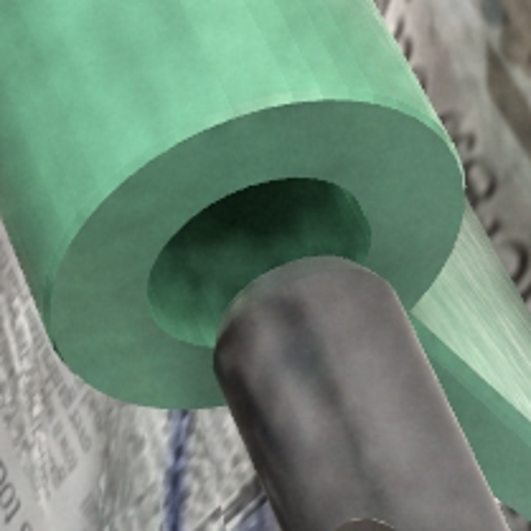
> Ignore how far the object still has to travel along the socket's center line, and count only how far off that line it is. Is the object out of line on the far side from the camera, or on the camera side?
On the far side from the camera, 2.1 mm.
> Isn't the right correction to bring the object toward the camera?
Yes
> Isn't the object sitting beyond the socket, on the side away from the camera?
Yes
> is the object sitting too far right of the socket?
yes
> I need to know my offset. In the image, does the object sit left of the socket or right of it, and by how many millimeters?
Right of it, 0.7 mm
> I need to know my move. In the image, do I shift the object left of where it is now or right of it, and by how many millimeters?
Left of it, 0.7 mm
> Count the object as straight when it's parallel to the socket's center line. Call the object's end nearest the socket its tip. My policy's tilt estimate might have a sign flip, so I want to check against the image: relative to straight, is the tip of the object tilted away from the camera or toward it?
The tip is tilted toward the camera.
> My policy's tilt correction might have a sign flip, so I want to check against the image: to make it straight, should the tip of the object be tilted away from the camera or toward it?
The tip should be tilted away from the camera.
